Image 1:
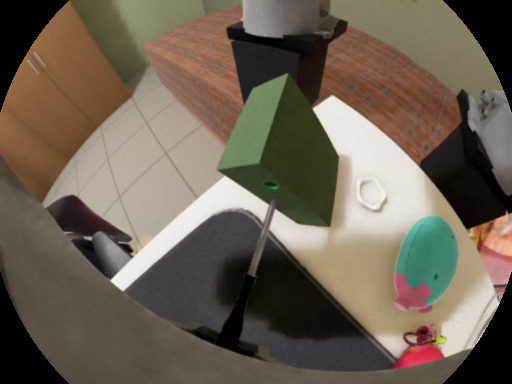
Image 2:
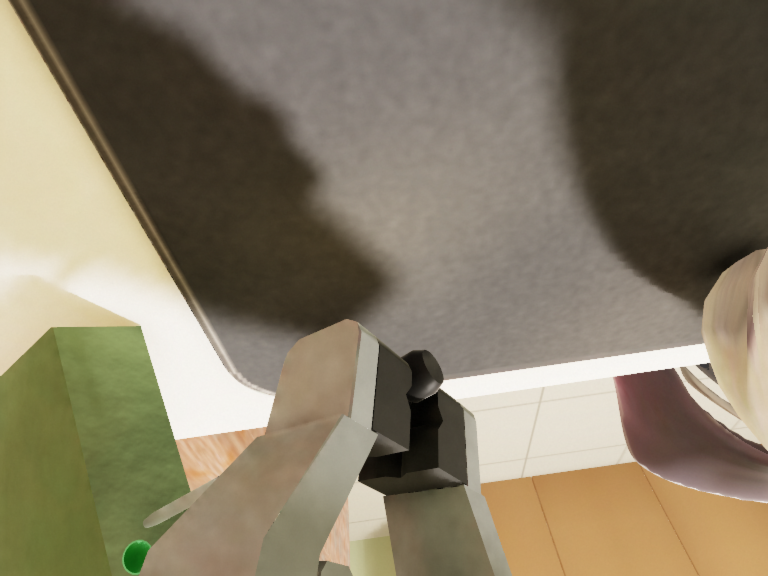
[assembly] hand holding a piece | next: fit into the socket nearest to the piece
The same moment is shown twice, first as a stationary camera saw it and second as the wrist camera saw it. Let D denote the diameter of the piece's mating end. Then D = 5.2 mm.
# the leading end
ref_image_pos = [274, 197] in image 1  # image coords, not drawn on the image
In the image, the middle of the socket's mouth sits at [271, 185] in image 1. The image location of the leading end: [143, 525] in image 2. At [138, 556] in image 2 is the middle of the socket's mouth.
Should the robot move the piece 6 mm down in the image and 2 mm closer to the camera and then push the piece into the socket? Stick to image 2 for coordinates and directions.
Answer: Yes. It's already straight, so go ahead.
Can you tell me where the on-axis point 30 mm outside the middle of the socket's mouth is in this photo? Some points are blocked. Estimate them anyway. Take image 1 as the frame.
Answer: [251, 253]
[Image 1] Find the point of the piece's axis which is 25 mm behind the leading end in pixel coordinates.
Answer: [258, 251]
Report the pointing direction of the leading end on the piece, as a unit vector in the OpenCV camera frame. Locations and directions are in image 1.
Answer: [0.30, -0.91, 0.29]
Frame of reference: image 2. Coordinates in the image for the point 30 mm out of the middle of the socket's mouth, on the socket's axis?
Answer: [214, 518]
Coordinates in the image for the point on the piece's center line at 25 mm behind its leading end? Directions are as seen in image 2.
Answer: [208, 489]
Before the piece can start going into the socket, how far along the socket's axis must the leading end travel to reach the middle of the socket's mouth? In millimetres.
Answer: 3 mm
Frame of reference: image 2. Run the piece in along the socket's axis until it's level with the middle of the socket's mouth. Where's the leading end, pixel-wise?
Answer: [136, 529]
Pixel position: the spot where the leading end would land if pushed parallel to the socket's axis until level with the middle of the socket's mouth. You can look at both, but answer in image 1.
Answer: [276, 191]
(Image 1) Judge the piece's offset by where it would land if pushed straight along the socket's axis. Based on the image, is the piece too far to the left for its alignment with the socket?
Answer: No
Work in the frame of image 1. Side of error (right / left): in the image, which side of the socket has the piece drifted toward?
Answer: Right
